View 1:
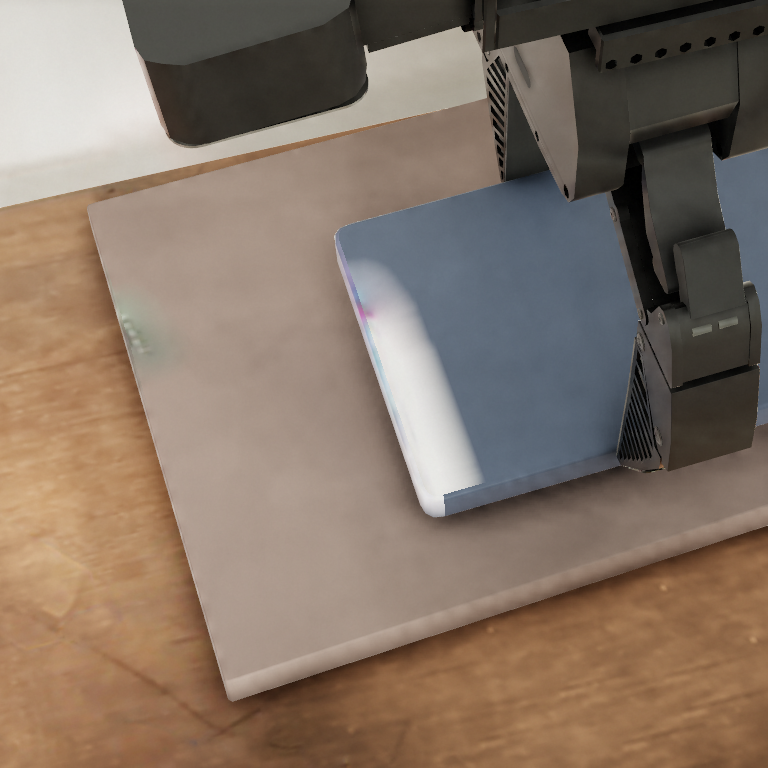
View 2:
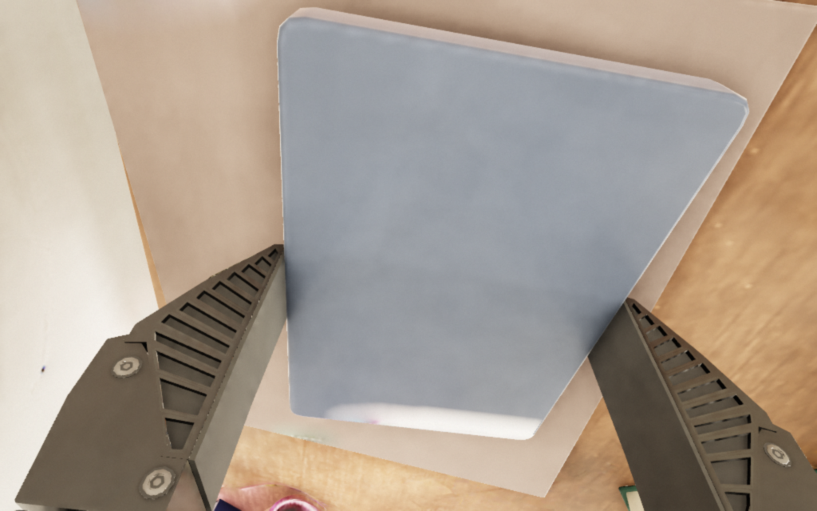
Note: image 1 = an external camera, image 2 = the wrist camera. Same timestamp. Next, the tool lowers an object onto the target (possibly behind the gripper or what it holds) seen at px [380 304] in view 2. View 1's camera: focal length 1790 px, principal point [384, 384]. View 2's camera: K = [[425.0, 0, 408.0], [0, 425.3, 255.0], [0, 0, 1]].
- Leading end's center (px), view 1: [602, 317]
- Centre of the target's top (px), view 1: [484, 319]
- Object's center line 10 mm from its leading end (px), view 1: [604, 300]
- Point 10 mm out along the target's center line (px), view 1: [484, 299]
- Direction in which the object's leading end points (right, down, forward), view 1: [0.05, 0.50, 0.87]
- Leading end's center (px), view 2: [448, 280]
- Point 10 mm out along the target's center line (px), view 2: [375, 320]
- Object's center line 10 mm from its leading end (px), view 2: [450, 301]
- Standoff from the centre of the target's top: 15 mm
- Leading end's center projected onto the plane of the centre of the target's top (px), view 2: [452, 255]
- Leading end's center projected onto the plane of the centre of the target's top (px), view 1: [599, 348]
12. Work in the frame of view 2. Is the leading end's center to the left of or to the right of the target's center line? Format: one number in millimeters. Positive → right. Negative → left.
23
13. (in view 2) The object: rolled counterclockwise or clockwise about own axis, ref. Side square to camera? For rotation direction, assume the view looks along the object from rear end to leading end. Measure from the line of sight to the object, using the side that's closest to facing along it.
Clockwise
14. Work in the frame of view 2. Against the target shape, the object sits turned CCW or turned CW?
CW
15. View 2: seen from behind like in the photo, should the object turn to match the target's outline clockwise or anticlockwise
anticlockwise
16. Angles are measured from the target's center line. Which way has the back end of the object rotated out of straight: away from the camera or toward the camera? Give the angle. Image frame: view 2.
Away from the camera, 3°
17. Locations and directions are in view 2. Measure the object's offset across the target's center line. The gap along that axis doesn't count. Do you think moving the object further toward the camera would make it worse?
Yes
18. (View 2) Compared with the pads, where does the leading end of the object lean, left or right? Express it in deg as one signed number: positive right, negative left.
-1
